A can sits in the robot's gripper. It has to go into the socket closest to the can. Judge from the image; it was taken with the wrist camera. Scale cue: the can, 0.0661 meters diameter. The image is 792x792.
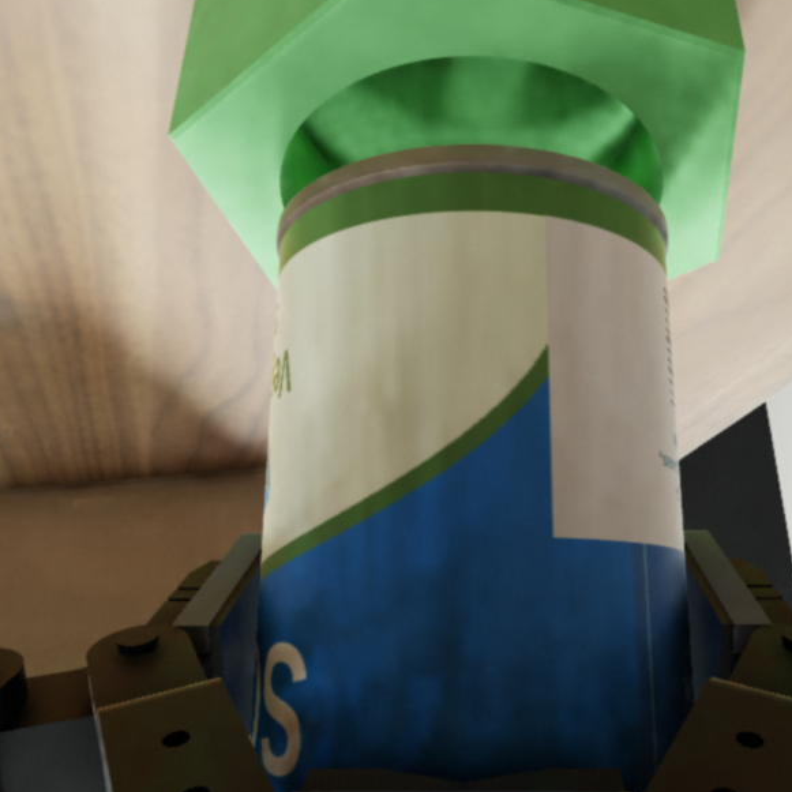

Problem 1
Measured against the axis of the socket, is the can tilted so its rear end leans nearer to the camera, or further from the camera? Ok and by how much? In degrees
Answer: Further, 11 degrees

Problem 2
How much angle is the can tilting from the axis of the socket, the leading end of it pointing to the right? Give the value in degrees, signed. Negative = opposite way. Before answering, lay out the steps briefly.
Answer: Leading end at x=472, y=247
50 mm back along its center line: x=472, y=537
If it were straight, that would be at x=473, y=524
The difference has a component of 0.9 px to the left
At about 6.52 px/mm, that's 0.9 / 6.52 = 0.1 mm
Its rear end leans asin(0.1 / 50) = 0° that way
Answer: 0
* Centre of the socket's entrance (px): x=471, y=206
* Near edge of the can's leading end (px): x=471, y=142
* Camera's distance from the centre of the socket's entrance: 15.7 cm
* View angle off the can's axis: 65 degrees
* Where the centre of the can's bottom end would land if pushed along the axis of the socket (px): x=472, y=206
